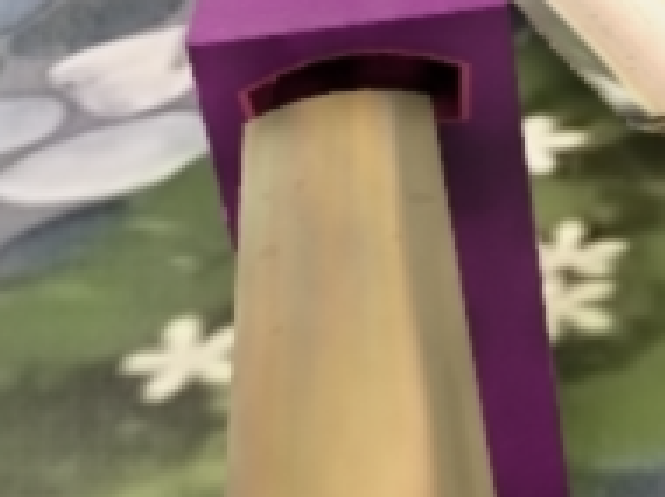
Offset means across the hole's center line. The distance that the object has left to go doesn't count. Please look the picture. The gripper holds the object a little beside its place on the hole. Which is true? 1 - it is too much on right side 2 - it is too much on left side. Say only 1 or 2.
2

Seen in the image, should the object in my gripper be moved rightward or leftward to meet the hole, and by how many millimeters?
Rightward, 2 mm

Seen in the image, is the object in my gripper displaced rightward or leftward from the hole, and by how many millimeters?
Leftward, 2 mm

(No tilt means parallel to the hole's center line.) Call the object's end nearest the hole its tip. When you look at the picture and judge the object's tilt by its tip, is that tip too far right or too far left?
The tip is too far left.

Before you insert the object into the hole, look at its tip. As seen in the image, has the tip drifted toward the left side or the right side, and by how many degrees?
The left side, 3 degrees

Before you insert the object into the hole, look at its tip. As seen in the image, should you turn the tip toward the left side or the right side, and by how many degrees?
The right side, 3 degrees

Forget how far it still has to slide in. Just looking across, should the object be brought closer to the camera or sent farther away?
closer

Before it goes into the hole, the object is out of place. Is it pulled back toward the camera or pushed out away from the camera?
Pushed out
